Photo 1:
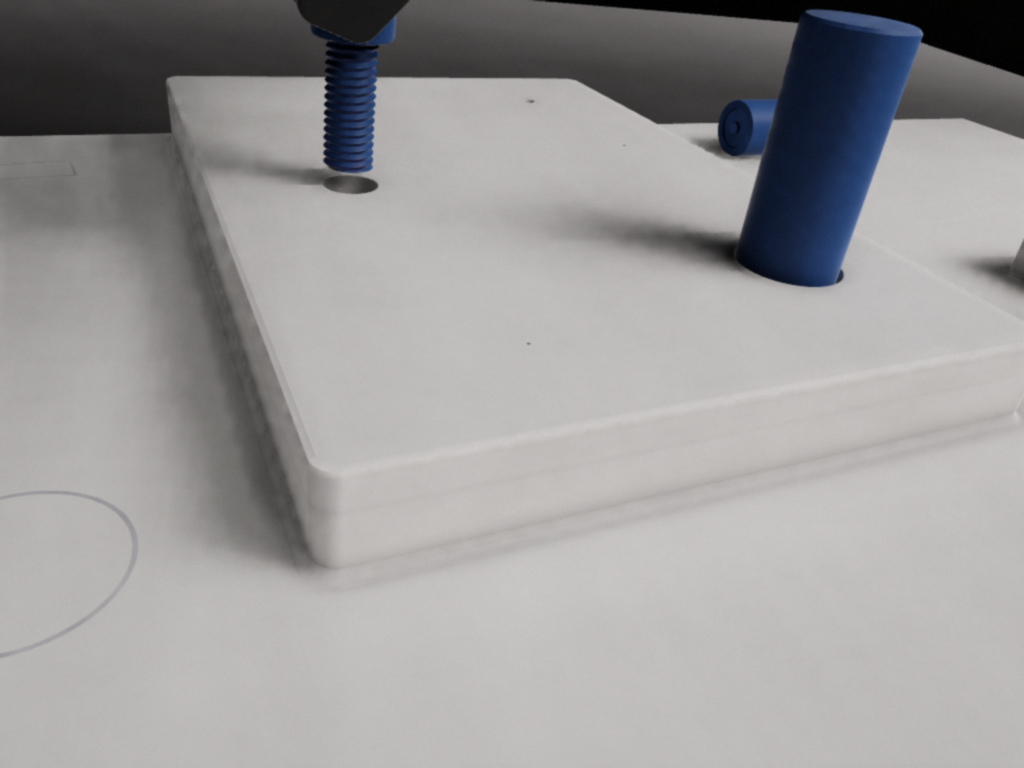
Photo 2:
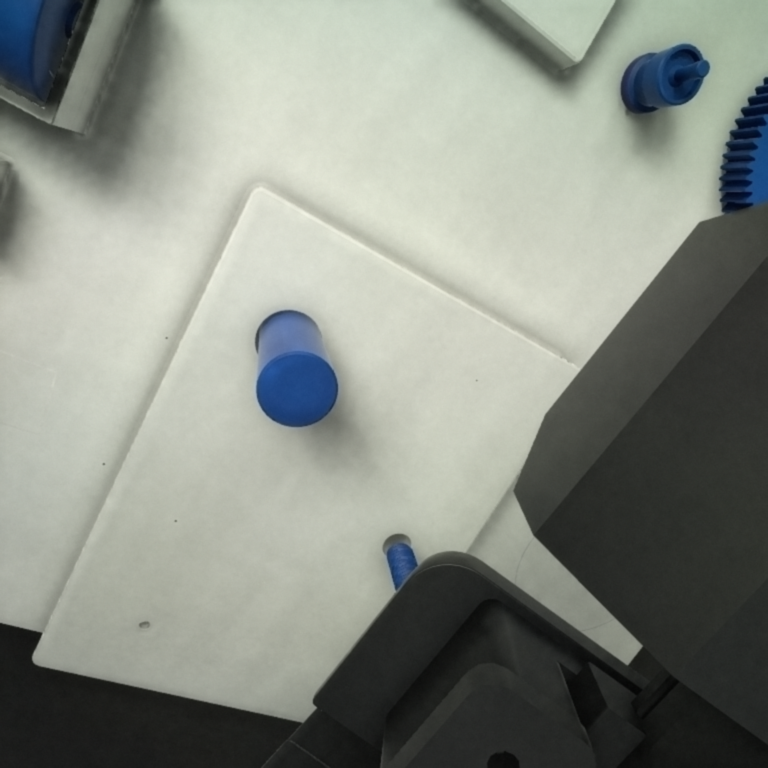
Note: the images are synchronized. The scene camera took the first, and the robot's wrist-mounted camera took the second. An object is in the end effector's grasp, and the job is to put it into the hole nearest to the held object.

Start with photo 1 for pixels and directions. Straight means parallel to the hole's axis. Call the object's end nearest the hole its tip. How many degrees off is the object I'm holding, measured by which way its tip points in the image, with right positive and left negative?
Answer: -2°
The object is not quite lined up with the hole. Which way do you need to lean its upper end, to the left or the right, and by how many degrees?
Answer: To the left, 2°
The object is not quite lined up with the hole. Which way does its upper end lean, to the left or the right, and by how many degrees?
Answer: To the right, 2°
